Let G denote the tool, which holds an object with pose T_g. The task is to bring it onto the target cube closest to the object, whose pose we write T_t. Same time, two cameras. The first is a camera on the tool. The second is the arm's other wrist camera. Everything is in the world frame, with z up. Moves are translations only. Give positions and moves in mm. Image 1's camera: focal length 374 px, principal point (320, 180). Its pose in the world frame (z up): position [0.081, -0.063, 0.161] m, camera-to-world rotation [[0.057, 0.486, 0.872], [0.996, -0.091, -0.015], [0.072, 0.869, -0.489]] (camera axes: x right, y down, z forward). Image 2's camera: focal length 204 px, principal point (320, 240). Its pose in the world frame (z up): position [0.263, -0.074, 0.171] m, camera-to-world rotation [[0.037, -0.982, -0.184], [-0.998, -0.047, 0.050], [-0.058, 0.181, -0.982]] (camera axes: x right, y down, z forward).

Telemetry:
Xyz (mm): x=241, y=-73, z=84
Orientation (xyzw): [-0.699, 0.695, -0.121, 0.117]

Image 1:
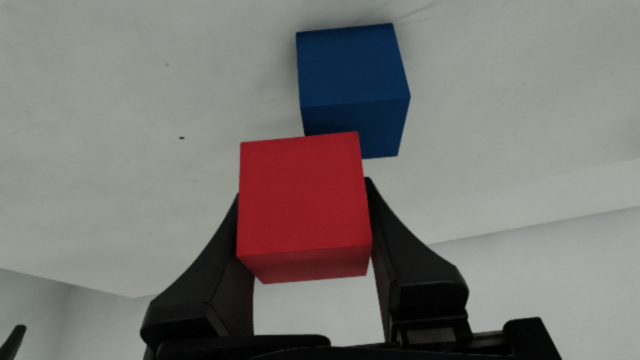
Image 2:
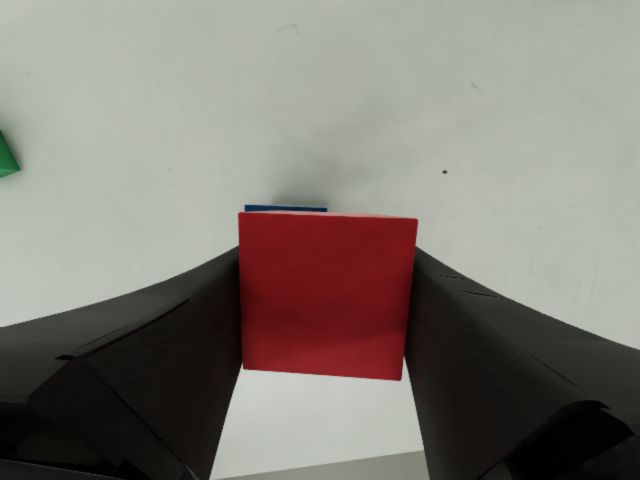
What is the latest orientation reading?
[-0.699, 0.695, -0.121, 0.117]
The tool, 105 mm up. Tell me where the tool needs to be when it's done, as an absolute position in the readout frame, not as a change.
x=241, y=-73, z=189
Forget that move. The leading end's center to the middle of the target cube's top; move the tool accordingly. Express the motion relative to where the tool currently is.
x=2, y=26, z=-16
